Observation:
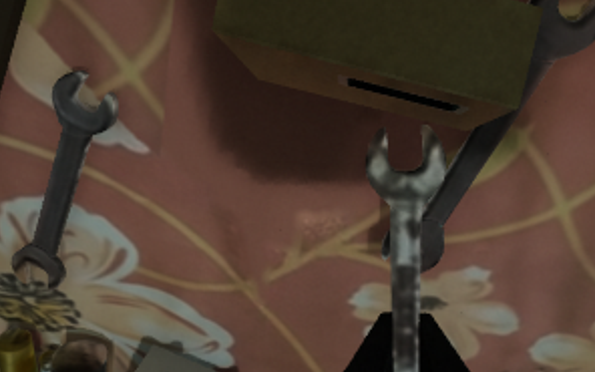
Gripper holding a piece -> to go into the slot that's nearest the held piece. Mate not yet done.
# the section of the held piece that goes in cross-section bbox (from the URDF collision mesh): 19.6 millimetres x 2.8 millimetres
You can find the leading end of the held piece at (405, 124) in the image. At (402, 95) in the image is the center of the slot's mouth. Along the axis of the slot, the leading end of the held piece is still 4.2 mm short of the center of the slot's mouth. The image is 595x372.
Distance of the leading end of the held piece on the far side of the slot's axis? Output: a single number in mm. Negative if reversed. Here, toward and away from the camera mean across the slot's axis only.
11
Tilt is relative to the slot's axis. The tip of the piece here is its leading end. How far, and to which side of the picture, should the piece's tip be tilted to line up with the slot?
13.2° to the right
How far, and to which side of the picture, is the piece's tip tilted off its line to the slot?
13.2° to the left
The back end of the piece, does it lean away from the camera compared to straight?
Yes
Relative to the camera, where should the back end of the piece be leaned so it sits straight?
Toward the camera
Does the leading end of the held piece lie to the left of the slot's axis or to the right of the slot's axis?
right
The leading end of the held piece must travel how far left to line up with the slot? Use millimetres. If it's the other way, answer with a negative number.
2
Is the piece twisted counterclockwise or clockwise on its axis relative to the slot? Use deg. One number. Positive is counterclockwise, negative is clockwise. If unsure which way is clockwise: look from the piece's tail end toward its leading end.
6.6
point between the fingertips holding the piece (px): (405, 330)
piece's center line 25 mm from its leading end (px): (404, 225)
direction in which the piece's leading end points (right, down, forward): [-0.01, -0.97, -0.23]
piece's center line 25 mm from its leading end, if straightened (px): (381, 226)
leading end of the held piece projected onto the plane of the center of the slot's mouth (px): (409, 107)
